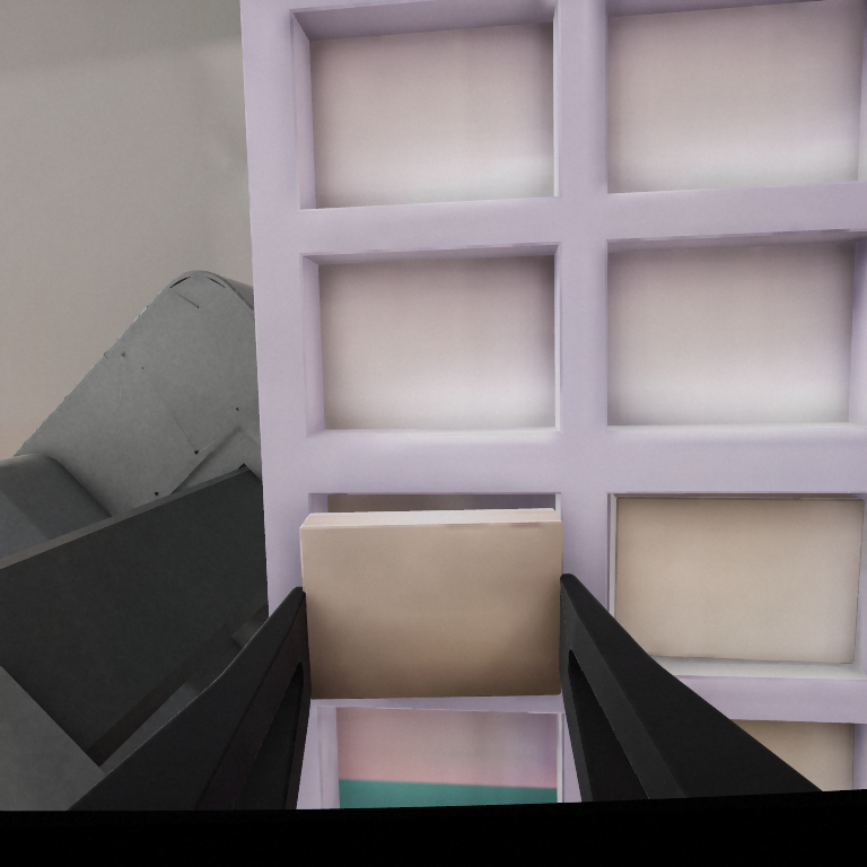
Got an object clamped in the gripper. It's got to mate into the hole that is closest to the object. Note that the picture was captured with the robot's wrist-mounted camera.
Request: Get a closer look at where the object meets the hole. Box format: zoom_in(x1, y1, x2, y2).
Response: zoom_in(230, 310, 660, 740)
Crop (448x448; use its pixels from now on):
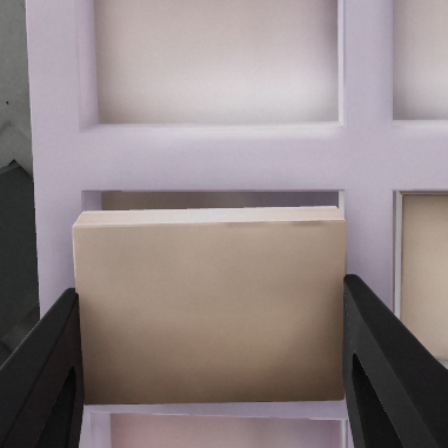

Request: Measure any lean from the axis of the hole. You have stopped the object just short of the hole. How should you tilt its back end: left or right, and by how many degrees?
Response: Left, 6.5°

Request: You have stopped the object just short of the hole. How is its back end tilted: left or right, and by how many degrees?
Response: Right, 6.5°

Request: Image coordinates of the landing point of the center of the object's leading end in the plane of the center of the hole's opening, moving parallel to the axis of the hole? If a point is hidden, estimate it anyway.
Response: [214, 285]

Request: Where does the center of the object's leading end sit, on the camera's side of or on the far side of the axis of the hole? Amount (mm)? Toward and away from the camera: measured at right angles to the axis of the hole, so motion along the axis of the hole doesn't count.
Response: 0 mm

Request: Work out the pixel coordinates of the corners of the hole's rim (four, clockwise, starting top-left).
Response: [82, 191], [345, 190], [346, 378], [90, 372]

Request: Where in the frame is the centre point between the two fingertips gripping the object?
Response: [211, 303]

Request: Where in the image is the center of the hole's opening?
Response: [213, 284]

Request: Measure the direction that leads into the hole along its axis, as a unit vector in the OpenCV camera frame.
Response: [0.10, -0.10, 0.99]

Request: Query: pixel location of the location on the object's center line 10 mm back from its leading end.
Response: [211, 315]

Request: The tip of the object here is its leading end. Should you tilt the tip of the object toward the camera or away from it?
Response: away

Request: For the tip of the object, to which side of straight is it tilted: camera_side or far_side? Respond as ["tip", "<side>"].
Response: ["tip", "camera_side"]

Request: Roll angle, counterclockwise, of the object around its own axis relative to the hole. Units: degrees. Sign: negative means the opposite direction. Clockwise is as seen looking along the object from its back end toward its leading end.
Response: -0.2

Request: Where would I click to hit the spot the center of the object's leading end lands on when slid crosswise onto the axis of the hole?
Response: [210, 292]

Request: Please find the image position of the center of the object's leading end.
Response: [211, 294]

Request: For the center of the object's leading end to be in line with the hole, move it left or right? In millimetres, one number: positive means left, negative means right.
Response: 0

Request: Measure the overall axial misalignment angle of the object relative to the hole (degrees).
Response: 6.9°
